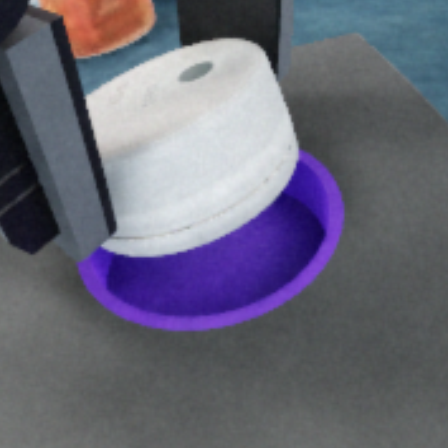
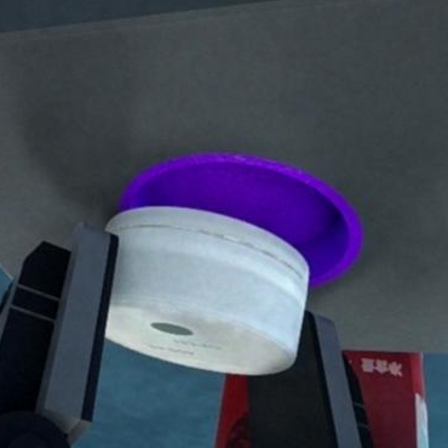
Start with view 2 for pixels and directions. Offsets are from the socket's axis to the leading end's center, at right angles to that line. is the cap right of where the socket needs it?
no

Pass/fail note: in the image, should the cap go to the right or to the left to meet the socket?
To the right

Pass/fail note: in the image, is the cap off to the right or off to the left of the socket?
Off to the left

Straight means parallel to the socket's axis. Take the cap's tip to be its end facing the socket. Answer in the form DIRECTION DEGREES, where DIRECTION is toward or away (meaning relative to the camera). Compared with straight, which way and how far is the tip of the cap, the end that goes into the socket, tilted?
toward 10

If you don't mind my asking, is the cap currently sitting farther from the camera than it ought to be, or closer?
farther

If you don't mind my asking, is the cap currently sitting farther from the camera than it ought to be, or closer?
farther

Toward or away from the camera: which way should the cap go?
Toward the camera

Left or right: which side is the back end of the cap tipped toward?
Left
